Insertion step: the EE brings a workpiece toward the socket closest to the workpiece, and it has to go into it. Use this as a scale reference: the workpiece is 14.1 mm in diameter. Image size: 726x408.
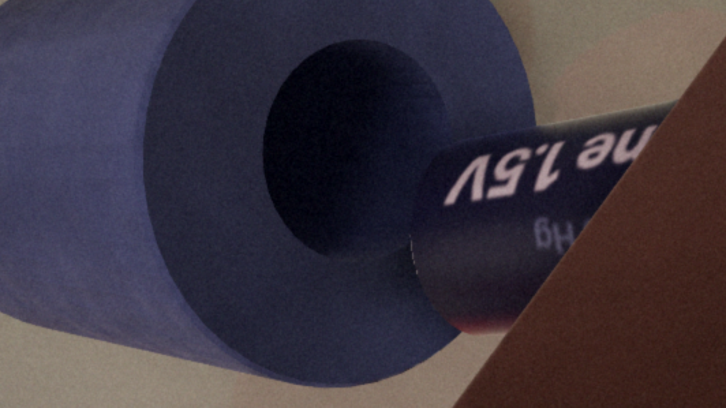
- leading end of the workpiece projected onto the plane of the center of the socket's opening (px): x=412, y=232
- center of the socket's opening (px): x=363, y=149
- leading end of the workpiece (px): x=475, y=236
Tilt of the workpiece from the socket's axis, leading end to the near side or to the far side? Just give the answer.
near side
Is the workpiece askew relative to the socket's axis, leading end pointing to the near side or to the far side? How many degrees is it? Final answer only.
near side, 9°
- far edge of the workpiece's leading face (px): x=539, y=238
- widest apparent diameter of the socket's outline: 222 px
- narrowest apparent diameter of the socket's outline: 189 px
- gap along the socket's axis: 7.9 mm
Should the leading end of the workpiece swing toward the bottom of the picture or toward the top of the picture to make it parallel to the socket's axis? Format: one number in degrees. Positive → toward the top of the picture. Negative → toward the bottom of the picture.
+8
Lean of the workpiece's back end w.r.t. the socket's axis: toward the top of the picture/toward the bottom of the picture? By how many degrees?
up, 8°
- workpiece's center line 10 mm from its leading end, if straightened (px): x=567, y=242
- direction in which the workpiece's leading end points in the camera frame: [-0.80, 0.19, 0.57]
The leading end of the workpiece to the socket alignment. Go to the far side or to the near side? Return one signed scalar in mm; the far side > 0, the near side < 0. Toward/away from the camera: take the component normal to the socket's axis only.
-4.8
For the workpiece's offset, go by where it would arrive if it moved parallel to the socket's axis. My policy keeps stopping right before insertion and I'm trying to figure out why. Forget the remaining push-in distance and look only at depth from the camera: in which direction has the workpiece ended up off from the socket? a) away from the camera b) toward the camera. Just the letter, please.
a
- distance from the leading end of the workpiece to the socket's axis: 7.8 mm
